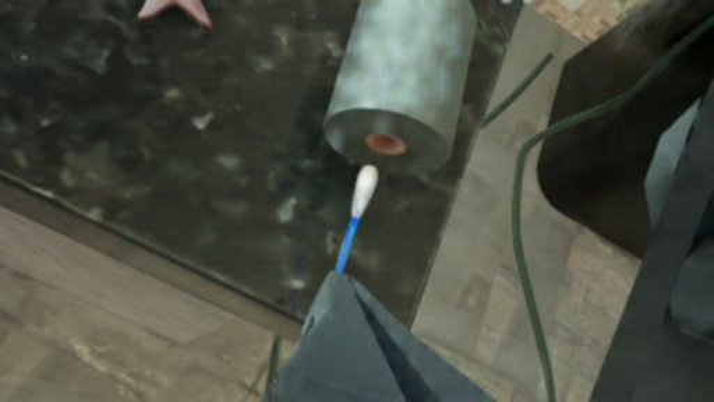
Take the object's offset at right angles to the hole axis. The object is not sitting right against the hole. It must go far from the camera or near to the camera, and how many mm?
Near to the camera, by 4.3 mm.
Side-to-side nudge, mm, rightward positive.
2.5 mm
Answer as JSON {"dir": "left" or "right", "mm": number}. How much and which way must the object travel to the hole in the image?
{"dir": "right", "mm": 2.5}
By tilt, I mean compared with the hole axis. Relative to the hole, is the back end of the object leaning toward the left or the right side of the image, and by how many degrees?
Toward the left side, 2.8 degrees
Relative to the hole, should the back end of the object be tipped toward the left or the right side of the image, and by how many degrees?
Toward the right side, 2.8 degrees
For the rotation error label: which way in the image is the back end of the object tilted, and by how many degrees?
Left, 2.8°
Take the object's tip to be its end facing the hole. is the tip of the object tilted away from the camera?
no
